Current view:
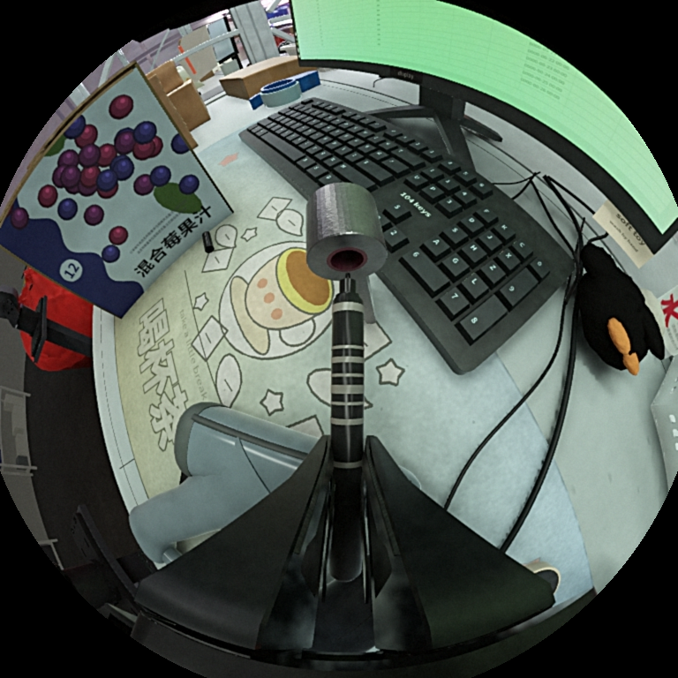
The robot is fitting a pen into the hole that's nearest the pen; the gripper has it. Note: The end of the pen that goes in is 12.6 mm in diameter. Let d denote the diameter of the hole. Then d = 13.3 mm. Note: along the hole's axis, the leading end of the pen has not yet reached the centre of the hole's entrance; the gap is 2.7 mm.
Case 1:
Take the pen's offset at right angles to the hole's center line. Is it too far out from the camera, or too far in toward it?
Too far out from the camera, 4.8 mm.

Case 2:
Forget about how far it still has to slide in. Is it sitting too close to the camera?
No

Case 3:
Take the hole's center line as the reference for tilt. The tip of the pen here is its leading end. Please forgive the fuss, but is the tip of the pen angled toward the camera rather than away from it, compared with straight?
Yes

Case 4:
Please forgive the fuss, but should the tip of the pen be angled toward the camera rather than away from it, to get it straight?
No
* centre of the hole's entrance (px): [347, 260]
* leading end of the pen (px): [347, 272]
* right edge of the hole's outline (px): [363, 258]
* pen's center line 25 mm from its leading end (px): [347, 332]
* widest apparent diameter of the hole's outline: 33 px
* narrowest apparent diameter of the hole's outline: 19 px
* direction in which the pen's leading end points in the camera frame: [0.01, -0.98, 0.18]
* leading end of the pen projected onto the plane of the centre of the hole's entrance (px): [347, 267]
